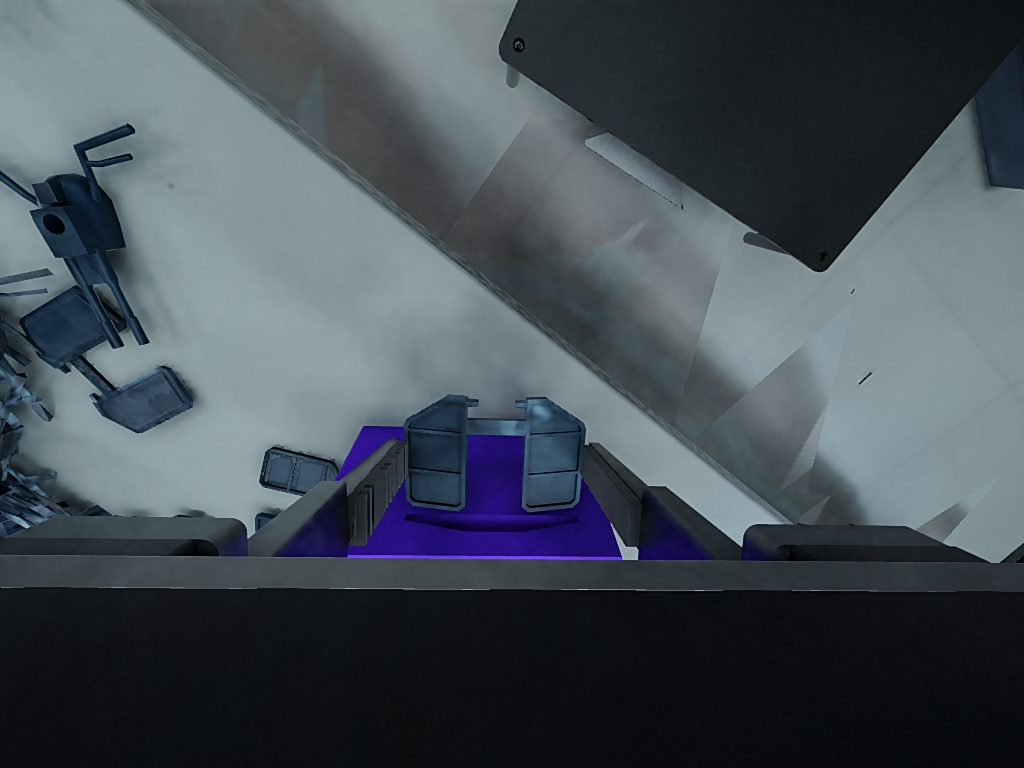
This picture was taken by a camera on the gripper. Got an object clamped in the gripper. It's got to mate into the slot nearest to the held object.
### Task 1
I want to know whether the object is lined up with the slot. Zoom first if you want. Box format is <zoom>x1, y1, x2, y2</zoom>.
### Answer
<zoom>330, 270, 640, 580</zoom>
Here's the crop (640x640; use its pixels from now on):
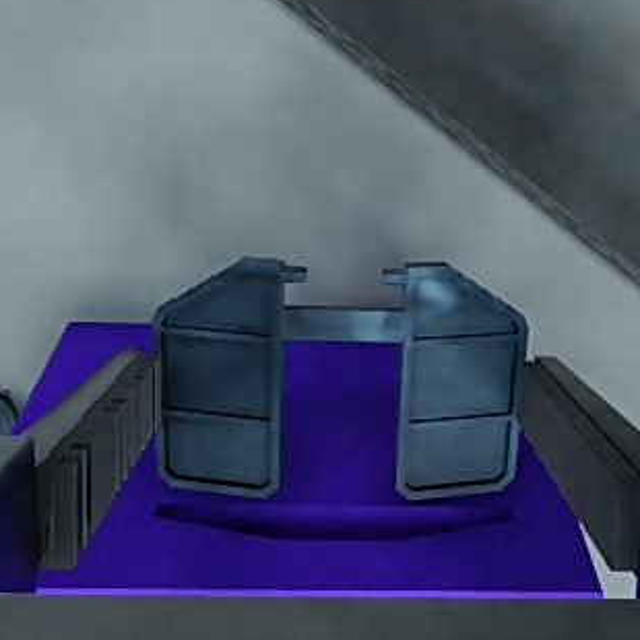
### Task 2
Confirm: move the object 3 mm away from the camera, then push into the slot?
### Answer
No. That move goes the wrong way. Tilt the object's rear end 10.0 degrees towards the camera, pivoting on its leading end. Move the object 3 mm towards the camera. Then push it straight in.
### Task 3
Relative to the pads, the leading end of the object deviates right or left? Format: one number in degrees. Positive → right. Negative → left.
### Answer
0.0
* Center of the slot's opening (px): (336, 522)
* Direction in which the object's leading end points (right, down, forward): [-0.04, 0.96, 0.27]
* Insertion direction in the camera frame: [-0.05, 0.90, 0.44]
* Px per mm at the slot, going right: 5.6
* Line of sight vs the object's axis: 57.8 degrees
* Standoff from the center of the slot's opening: 5 mm
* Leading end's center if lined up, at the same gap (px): (337, 500)
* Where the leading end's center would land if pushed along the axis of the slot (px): (336, 512)
